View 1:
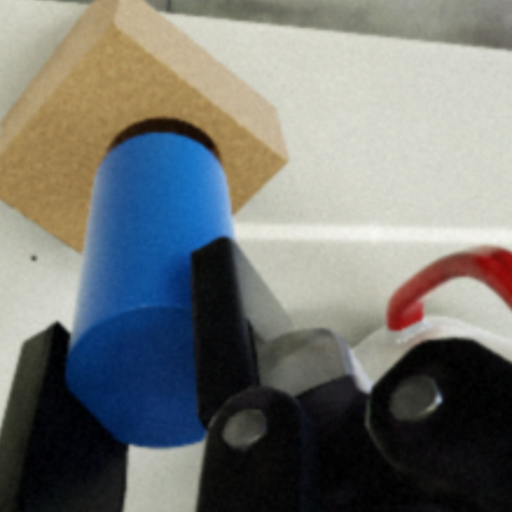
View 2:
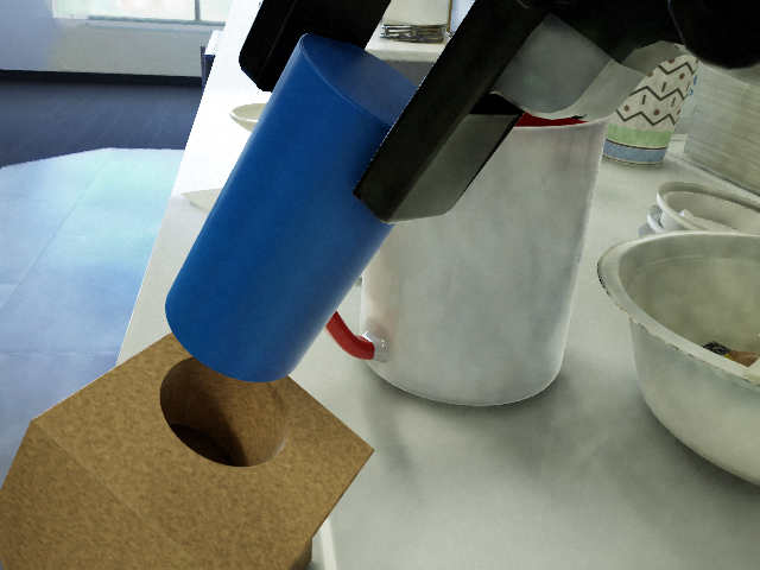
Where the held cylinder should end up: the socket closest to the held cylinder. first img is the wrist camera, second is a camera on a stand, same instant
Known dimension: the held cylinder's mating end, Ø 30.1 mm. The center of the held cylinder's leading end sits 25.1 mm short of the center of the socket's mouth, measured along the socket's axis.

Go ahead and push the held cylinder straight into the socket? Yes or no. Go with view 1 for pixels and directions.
No. Shift the held cylinder 9 mm to the far side. Then guide it straight in.
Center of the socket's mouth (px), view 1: [162, 173]
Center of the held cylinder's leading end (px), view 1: [160, 192]
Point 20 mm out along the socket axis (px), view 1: [160, 214]
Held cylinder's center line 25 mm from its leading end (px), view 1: [159, 258]
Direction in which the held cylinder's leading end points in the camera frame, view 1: [-0.02, -0.43, 0.90]
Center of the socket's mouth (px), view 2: [227, 407]
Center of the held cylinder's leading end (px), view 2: [235, 326]
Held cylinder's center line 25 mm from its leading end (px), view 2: [291, 237]
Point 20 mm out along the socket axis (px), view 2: [264, 352]
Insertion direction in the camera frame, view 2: [-0.51, 0.69, 0.51]
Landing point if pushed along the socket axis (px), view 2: [189, 400]
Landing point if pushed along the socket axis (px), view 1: [162, 142]
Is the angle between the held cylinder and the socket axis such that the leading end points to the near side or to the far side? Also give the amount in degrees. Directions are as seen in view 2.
1 degree to the near side
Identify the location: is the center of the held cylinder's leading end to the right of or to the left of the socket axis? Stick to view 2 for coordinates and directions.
Left
